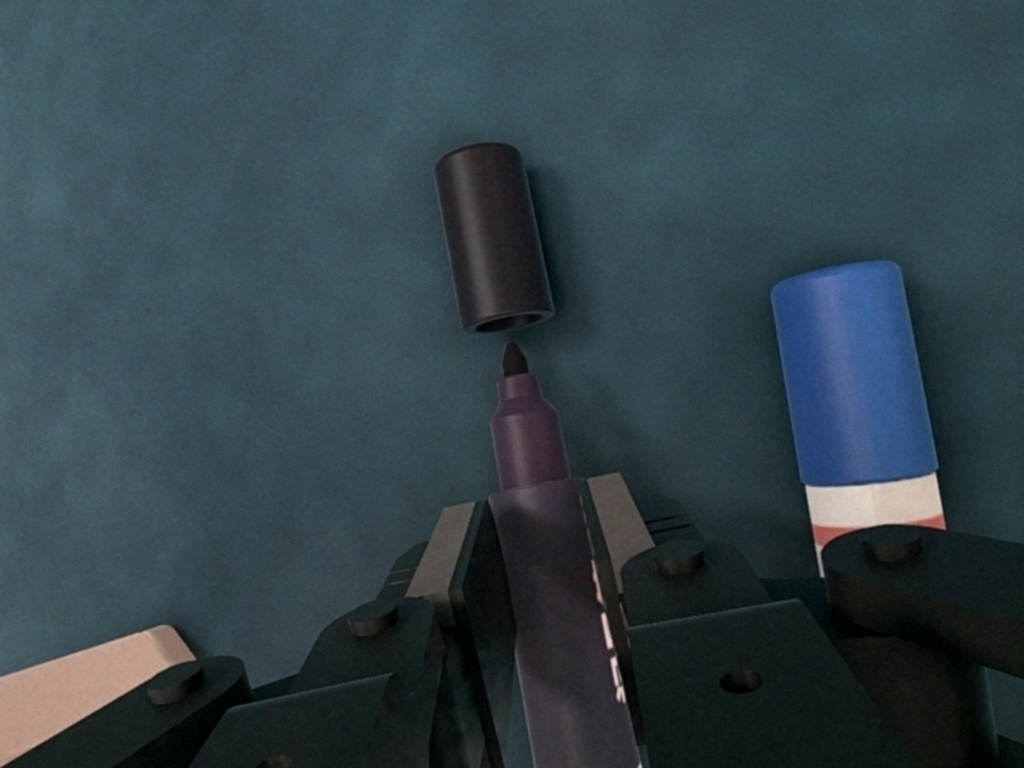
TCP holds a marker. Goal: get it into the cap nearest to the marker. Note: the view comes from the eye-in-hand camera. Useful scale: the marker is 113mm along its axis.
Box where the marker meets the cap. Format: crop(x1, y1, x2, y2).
crop(330, 220, 650, 540)
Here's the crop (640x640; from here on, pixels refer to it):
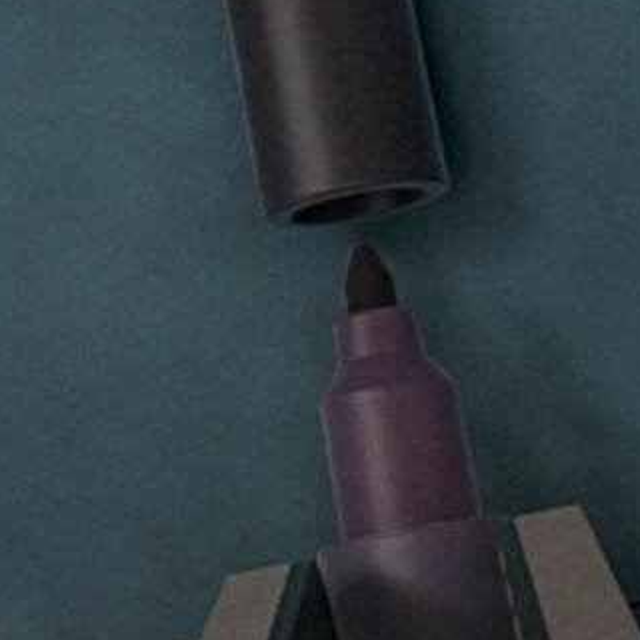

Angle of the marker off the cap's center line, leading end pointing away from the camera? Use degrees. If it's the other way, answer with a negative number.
5.1

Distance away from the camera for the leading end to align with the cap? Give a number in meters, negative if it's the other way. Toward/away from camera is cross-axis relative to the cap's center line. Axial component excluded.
0.0078

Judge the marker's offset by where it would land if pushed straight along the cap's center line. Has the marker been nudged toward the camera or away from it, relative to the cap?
Toward it

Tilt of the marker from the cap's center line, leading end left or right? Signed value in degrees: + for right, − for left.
0.5
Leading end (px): (360, 245)
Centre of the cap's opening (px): (357, 206)
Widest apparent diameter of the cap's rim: 135 px
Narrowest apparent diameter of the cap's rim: 25 px
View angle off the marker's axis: 75.9 deg
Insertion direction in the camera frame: [-0.19, -0.98, 0.10]
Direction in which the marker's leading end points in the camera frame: [-0.17, -0.97, 0.19]
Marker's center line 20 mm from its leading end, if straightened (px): (404, 469)
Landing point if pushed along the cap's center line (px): (350, 191)
